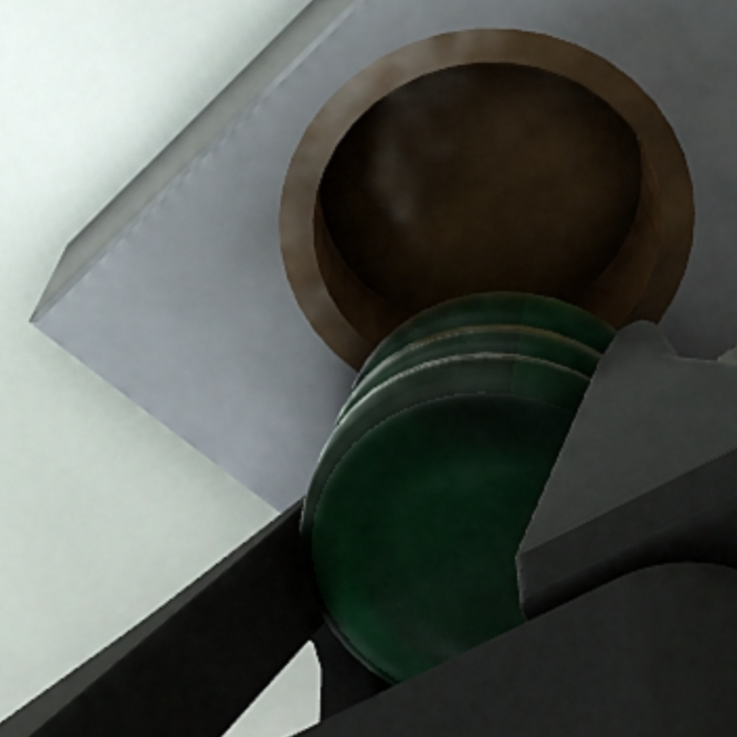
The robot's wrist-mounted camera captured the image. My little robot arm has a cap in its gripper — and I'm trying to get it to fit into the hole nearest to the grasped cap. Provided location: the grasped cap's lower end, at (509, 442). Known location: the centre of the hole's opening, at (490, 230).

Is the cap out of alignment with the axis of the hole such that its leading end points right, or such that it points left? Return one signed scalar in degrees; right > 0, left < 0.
8
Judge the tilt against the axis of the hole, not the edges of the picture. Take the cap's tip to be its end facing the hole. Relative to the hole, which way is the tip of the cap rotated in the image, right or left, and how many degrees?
Right, 8 degrees
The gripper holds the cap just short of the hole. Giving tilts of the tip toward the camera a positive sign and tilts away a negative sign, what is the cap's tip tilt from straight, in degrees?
-6°
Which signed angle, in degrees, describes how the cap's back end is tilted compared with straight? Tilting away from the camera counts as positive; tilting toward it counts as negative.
-6°
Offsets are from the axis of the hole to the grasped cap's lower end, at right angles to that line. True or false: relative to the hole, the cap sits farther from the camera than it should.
True
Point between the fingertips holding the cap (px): (509, 454)
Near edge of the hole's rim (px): (464, 63)
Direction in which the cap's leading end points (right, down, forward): [0.05, -0.34, 0.94]
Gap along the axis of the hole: 7.0 mm
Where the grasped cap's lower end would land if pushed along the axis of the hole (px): (504, 407)
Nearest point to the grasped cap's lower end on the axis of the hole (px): (494, 259)
